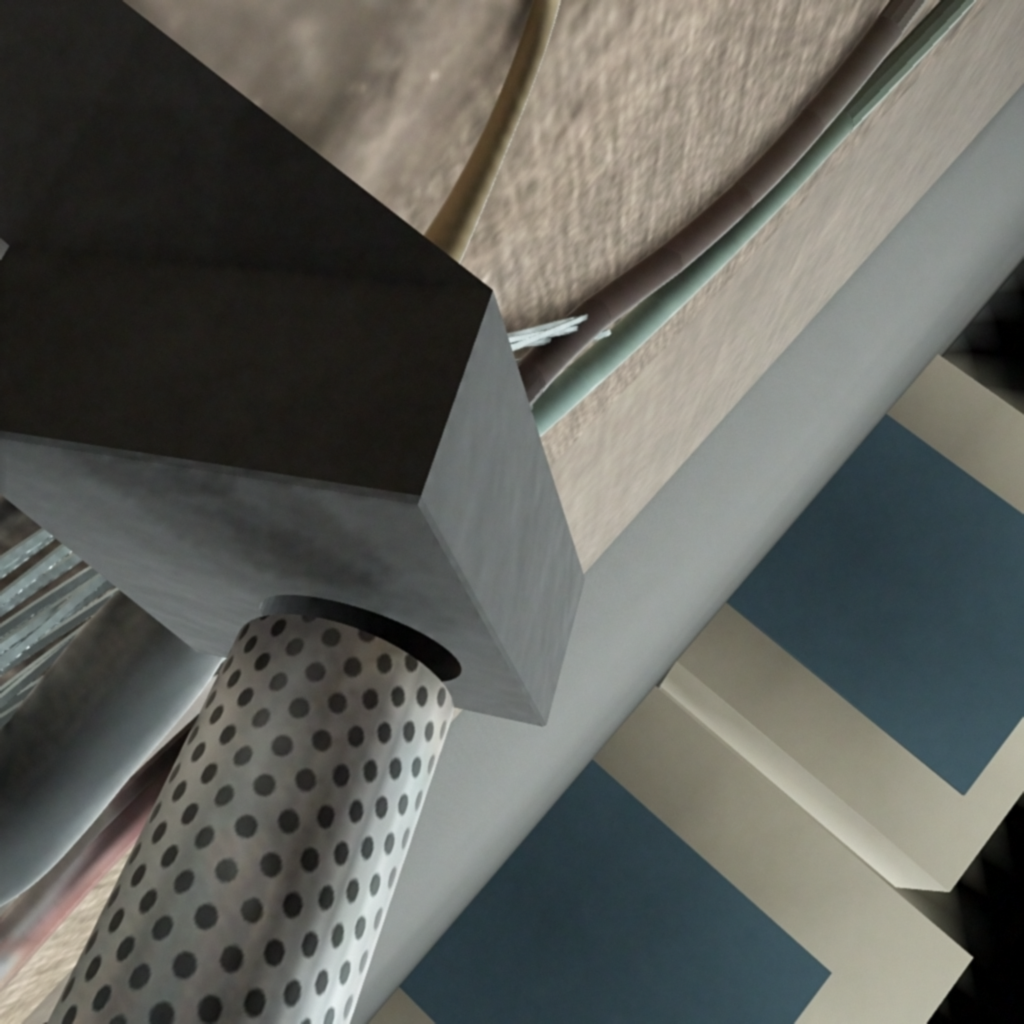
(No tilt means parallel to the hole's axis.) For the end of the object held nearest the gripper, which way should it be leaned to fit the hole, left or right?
right
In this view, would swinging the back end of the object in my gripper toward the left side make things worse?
Yes
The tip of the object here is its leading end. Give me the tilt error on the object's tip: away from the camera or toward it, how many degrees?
Away from the camera, 10°
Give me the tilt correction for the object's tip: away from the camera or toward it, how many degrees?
Toward the camera, 10°
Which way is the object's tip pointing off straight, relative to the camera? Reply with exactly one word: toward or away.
away
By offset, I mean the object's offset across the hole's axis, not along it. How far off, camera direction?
15.2 mm too close to the camera.
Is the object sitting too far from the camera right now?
No
